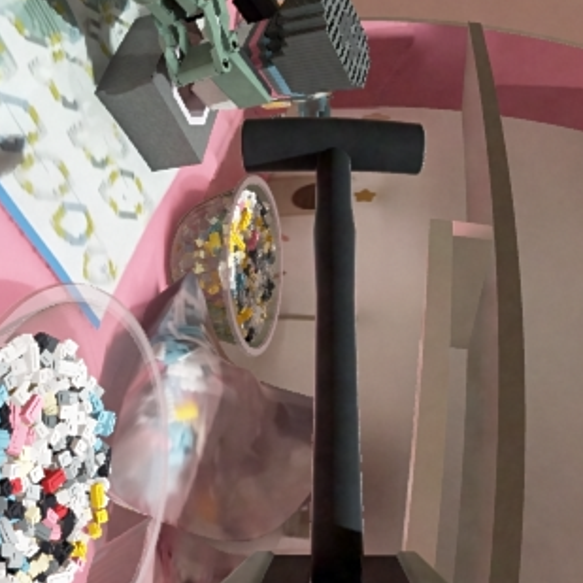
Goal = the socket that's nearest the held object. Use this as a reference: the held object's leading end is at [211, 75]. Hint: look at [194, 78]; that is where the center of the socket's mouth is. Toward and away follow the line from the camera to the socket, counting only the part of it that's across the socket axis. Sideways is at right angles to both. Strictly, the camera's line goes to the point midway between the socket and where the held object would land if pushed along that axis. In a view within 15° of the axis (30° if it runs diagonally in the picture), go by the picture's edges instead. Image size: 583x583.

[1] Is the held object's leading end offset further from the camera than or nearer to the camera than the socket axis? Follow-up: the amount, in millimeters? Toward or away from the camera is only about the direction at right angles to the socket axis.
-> Can't tell exactly from this view: somewhere between 10 mm nearer and 5 mm further. A closer look or another angle would help.

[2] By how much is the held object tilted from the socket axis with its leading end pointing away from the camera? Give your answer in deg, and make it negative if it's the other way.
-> 11

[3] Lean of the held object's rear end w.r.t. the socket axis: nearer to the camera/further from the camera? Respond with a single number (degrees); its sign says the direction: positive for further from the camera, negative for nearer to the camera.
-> -11

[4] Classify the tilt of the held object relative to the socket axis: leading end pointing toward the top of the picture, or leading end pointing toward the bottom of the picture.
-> down

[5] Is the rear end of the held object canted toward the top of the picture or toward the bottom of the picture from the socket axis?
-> up

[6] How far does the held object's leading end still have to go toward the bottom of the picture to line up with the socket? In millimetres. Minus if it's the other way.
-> 0
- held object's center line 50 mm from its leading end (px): [276, 58]
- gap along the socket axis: 12 mm
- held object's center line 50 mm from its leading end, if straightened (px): [282, 66]
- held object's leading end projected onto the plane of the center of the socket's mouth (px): [195, 78]
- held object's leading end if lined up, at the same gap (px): [211, 75]
